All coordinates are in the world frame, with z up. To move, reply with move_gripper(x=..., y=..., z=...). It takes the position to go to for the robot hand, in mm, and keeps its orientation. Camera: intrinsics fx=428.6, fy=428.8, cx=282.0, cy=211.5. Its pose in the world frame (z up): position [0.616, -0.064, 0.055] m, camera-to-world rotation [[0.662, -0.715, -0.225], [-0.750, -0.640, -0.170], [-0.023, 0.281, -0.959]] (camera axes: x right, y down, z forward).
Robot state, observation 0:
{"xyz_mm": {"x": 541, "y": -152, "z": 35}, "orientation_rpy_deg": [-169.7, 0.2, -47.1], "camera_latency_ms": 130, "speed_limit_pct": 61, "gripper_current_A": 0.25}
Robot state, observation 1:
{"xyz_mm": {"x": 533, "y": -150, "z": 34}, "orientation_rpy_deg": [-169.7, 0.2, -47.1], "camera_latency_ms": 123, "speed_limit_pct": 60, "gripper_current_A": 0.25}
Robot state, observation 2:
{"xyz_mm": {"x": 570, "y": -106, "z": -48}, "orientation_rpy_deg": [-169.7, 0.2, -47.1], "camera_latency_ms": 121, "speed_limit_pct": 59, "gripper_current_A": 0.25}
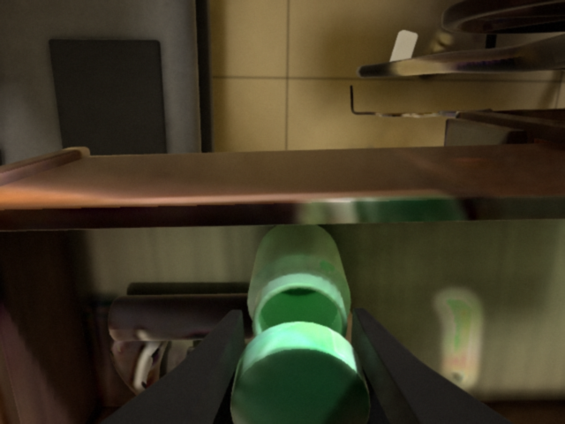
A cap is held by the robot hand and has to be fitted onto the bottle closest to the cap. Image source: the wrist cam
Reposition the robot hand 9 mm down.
move_gripper(x=570, y=-106, z=-57)
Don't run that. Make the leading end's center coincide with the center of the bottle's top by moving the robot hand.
move_gripper(x=574, y=-103, z=-61)
